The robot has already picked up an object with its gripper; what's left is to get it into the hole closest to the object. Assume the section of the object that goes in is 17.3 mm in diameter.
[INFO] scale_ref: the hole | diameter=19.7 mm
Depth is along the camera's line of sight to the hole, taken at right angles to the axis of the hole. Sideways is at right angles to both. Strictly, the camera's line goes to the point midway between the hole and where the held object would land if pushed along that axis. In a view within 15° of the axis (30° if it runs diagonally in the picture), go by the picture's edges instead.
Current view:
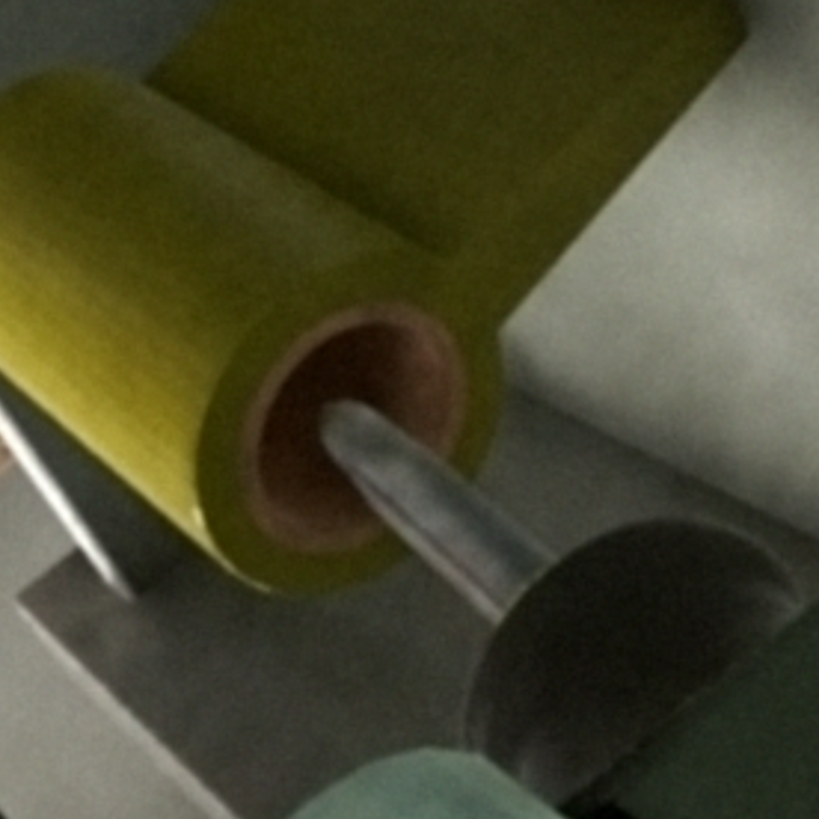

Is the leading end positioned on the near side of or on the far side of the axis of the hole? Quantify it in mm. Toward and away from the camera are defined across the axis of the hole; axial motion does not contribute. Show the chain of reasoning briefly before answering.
Leading end at x=326, y=410, hole at x=355, y=430
Gap along the axis ≈ 8.4 mm
Pushed straight in, it lands at x=270, y=369
Its miss has a component of 104.8 px to the near side
Scale that way ≈ 8.99 px/mm
Offset = 104.8 / 8.99 = 11.7 mm
Final answer: 11.7 mm to the near side

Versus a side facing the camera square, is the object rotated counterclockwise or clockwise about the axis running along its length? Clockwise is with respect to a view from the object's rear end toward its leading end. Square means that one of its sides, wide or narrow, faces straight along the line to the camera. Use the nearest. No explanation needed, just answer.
Clockwise

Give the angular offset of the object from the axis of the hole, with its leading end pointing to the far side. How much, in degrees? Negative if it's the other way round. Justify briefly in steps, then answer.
Leading end at x=326, y=410
30 mm back along its center line: x=520, y=591
If it were straight, that would be at x=563, y=581
The difference has a component of 26.4 px to the near side
At about 9.55 px/mm, that's 26.4 / 9.55 = 2.8 mm
Its rear end leans asin(2.8 / 30) = 5° that way, so its leading end points to the far side
Final answer: 5

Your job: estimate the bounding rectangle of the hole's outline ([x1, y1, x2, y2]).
[258, 322, 449, 533]

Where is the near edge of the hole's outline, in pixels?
x=284, y=378

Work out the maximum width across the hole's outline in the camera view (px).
230

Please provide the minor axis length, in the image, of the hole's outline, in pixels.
167

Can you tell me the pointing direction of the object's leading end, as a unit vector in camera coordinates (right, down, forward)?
[-0.45, -0.46, 0.76]

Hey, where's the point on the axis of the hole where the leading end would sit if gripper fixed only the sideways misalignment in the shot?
x=412, y=470
